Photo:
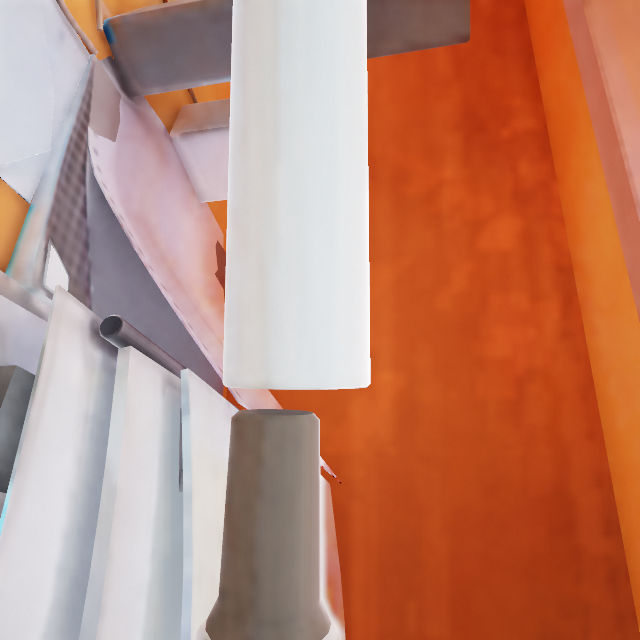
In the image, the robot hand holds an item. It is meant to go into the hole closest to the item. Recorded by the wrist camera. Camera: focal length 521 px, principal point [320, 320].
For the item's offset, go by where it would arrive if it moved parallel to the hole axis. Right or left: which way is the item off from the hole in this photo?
It's off to the left.
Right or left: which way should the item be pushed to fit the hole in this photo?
It should be pushed to the right.
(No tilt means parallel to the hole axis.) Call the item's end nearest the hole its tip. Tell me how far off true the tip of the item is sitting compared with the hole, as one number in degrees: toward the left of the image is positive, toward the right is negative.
-1.8°
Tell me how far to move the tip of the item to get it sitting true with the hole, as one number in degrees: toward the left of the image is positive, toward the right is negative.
1.8°
